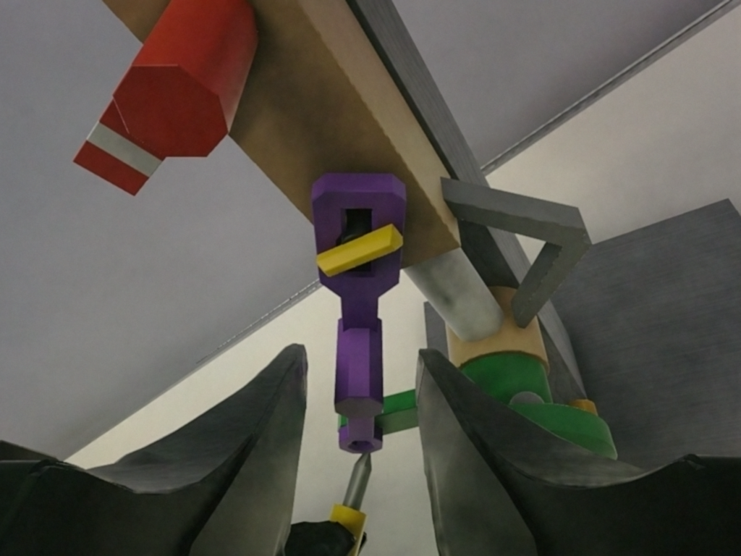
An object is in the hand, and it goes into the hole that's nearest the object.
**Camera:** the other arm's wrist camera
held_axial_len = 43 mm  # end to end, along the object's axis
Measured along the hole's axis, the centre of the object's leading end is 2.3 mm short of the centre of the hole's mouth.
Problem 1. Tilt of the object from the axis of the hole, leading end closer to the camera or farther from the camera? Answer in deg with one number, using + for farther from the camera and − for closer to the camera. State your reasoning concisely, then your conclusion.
If it were straight, the object would be seen about 69° from end-on
It's seen about 82° from end-on
Its tail end leans 82 - 69 = 13° farther from the camera, so its leading end points closer to the camera
=> -13
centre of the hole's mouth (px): [360, 445]
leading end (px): [367, 452]
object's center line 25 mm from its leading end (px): [348, 517]
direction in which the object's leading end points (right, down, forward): [0.29, -0.85, 0.45]
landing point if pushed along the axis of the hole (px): [367, 446]
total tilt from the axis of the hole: 21°
